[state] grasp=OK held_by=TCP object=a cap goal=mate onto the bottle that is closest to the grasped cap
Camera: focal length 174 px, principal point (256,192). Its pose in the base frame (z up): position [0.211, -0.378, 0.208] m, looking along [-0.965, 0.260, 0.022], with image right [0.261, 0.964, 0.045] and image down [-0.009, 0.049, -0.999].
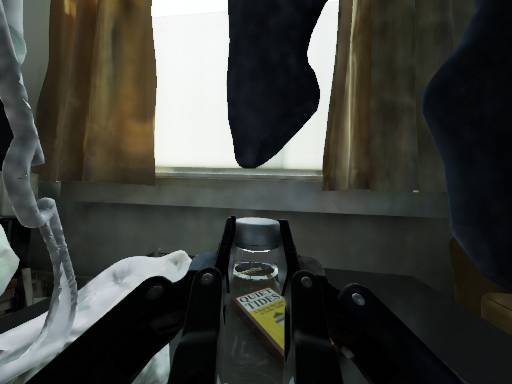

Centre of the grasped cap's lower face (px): (256,243)
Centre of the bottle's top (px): (255,246)
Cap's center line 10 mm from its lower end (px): (257,227)
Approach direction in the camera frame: [-0.04, 1.00, -0.02]
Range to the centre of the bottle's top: 11.3 cm
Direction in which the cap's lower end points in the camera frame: [-0.05, 1.00, -0.01]
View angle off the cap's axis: 74.0°
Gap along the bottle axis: 1.9 mm
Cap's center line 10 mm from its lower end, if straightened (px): (257,227)
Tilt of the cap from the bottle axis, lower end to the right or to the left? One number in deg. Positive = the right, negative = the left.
-0.3
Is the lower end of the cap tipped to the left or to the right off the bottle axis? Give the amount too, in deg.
Left, 0.3°
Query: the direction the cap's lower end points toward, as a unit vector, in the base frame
[-0.01, 0.00, -1.00]
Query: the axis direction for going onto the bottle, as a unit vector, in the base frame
[0.00, 0.00, -1.00]
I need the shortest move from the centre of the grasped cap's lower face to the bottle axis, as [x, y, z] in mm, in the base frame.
[-0.4, -0.5, 0.0]
